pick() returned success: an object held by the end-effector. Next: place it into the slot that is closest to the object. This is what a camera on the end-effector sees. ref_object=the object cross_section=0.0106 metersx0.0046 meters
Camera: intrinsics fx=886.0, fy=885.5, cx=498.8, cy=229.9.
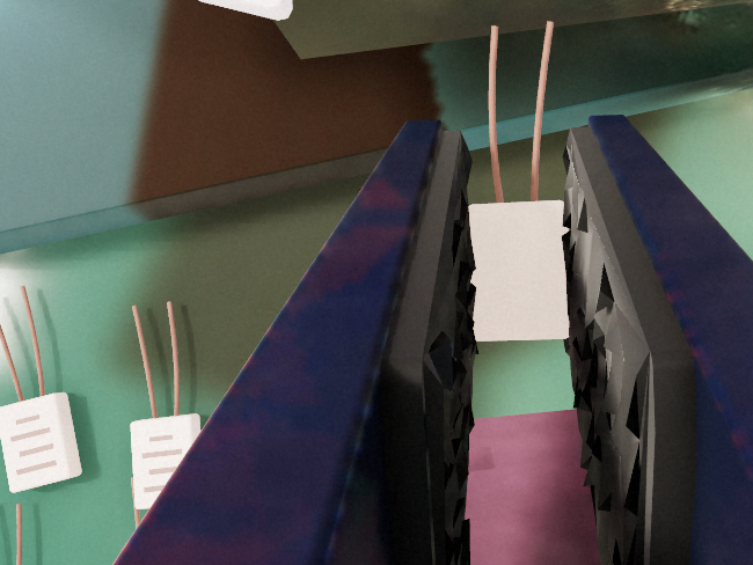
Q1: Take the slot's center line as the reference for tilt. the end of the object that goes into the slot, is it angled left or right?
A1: left
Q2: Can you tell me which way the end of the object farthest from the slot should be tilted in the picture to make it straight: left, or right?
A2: Left
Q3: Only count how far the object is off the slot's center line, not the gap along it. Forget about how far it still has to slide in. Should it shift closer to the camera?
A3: No
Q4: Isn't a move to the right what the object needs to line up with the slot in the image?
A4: No
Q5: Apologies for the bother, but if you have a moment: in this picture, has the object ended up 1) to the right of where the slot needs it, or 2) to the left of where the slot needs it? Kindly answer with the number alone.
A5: 1
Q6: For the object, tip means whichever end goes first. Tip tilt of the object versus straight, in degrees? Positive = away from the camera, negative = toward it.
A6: -18°
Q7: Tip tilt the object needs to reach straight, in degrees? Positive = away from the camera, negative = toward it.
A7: +18°
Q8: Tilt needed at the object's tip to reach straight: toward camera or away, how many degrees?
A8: Away, 18°
